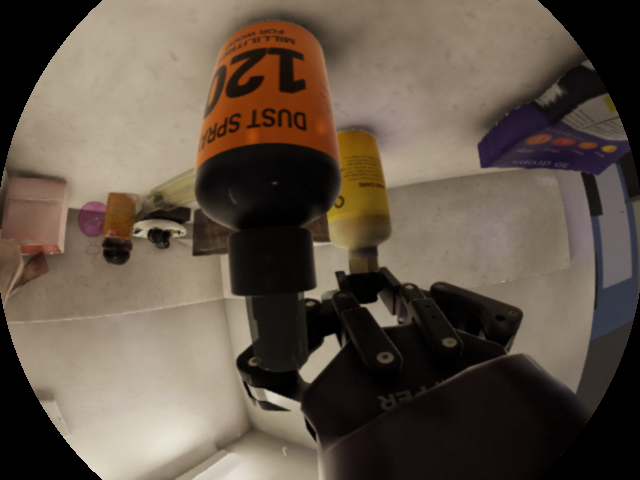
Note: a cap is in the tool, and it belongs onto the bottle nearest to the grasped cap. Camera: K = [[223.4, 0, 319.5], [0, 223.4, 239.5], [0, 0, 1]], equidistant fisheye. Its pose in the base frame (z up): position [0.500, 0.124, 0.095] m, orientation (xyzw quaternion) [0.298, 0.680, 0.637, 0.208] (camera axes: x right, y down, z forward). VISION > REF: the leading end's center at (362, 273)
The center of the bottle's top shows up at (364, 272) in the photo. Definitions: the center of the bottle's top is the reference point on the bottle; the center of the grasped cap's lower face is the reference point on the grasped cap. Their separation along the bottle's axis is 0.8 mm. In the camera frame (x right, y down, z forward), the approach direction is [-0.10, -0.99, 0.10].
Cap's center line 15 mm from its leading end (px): (364, 294)
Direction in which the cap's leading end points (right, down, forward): [-0.09, -0.99, 0.11]
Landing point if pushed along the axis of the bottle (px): (362, 272)
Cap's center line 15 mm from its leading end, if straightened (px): (364, 294)
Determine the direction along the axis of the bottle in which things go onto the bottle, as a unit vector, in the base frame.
[0.00, 0.00, -1.00]
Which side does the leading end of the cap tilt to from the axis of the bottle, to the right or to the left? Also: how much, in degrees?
0°
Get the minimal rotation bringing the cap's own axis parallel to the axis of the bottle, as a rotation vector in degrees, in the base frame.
[-1, 0, 0]
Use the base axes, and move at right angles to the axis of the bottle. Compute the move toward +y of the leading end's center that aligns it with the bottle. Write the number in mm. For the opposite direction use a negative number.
+2.7
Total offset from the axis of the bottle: 2.7 mm
